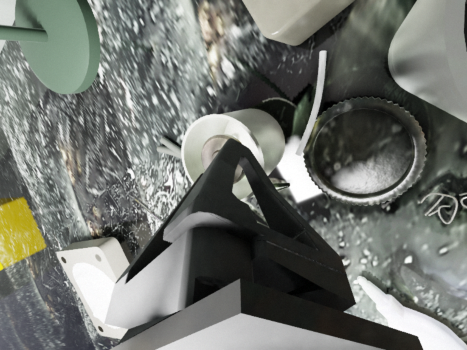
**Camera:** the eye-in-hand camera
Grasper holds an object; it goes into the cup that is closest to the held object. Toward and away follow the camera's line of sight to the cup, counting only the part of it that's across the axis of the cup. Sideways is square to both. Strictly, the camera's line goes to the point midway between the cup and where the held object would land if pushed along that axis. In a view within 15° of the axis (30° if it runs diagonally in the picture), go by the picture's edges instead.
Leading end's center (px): (226, 158)
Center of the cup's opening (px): (219, 161)
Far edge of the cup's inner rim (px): (191, 178)
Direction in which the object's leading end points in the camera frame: [0.47, -0.31, 0.83]
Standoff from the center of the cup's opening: 5 mm
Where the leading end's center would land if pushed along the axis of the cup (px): (230, 156)
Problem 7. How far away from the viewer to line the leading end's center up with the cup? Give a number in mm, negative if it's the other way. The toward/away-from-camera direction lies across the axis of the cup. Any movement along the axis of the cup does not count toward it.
+9
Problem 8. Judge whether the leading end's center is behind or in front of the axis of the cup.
In front
